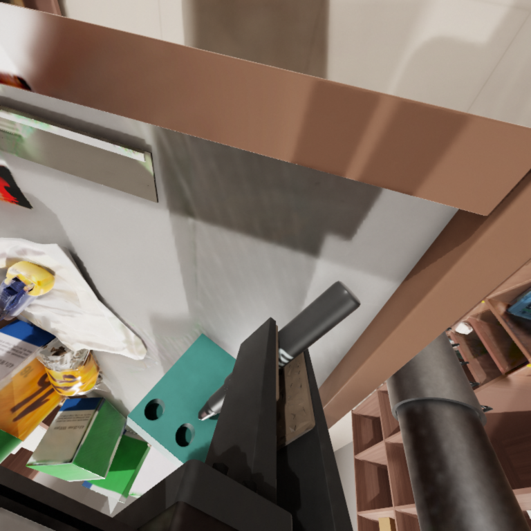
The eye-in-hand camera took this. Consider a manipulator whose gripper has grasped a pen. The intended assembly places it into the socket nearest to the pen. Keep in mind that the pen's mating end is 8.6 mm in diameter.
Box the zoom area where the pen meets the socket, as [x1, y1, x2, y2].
[140, 370, 240, 470]
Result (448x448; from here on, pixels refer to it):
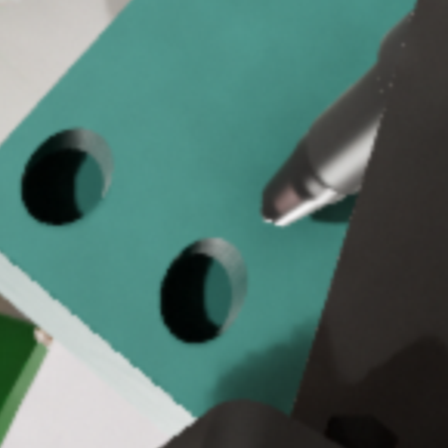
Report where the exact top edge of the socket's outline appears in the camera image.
(215, 237)
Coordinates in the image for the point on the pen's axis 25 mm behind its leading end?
(373, 123)
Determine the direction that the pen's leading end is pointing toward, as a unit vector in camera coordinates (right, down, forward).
[-0.67, 0.69, 0.28]
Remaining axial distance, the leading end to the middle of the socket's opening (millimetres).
Hard to tell from nearly end-on: roughly 0 to 19 mm. A look from the side would help.
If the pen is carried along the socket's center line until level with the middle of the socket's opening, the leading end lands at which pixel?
(243, 235)
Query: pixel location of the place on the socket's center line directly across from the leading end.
(224, 270)
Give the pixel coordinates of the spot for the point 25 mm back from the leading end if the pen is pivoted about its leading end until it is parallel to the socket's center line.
(308, 170)
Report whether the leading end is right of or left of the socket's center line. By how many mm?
right, 4 mm
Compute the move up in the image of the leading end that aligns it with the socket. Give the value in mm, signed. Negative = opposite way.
-7
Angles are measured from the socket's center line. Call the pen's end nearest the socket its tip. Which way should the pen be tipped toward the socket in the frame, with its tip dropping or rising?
rising
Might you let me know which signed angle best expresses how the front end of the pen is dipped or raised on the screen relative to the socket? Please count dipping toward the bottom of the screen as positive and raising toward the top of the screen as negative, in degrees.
+16°
